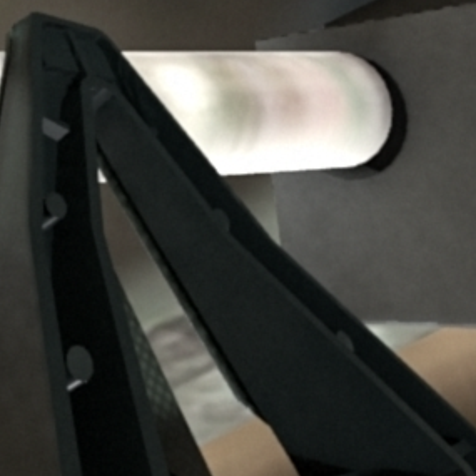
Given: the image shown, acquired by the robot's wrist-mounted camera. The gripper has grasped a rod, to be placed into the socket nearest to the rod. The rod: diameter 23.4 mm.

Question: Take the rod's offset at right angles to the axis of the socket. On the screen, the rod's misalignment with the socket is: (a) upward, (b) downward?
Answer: (a) upward
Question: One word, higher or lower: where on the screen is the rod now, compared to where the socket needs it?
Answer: higher
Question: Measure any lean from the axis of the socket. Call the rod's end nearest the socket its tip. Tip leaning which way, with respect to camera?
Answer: Toward the camera.
